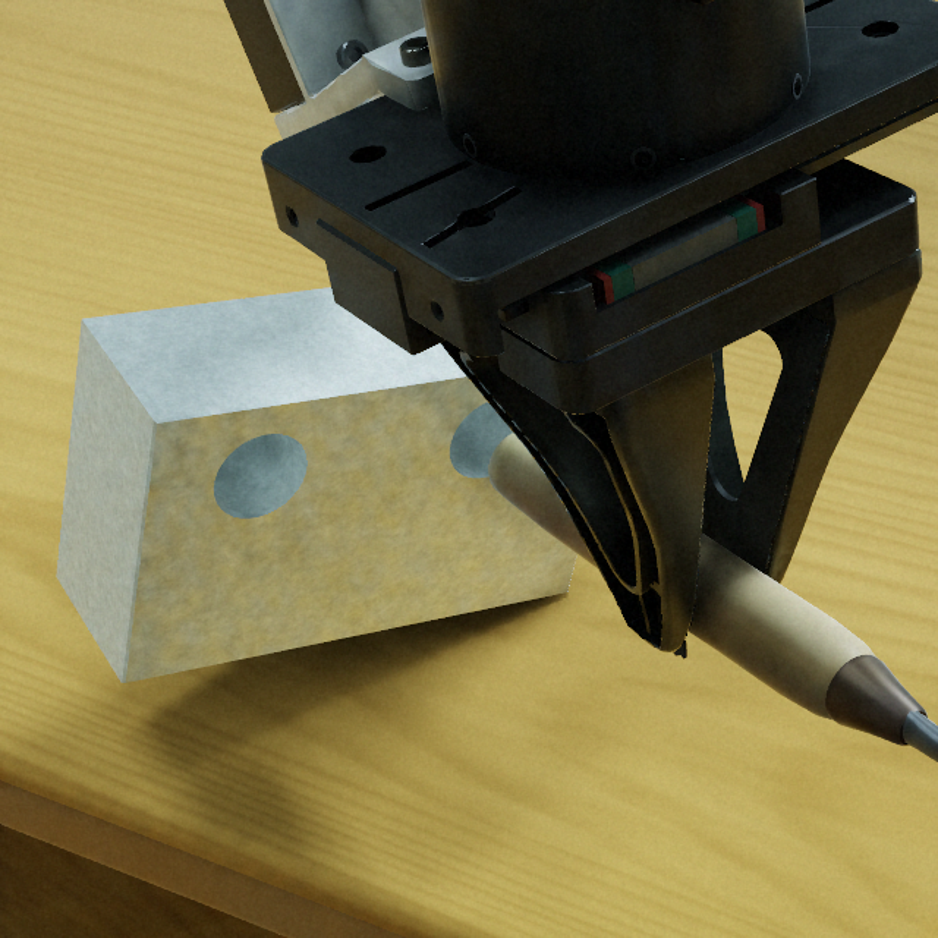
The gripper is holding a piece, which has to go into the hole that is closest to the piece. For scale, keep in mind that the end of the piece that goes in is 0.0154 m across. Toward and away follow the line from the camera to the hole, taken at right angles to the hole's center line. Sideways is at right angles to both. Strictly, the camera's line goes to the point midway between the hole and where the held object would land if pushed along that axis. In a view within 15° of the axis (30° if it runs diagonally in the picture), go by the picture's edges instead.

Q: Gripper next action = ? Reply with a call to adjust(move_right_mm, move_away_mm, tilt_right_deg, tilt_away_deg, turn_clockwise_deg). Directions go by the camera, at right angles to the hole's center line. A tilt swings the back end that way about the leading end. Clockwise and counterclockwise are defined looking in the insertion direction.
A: adjust(-0.1, -3.9, -10, 7, 0)
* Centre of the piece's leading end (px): [511, 459]
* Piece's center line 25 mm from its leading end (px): [586, 509]
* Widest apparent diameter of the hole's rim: 97 px
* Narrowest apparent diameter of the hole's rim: 66 px
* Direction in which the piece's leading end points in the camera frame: [-0.54, -0.38, 0.75]
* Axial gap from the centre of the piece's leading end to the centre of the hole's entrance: 3.9 mm
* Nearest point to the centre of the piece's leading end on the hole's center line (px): [502, 449]
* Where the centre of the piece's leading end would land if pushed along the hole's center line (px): [502, 447]
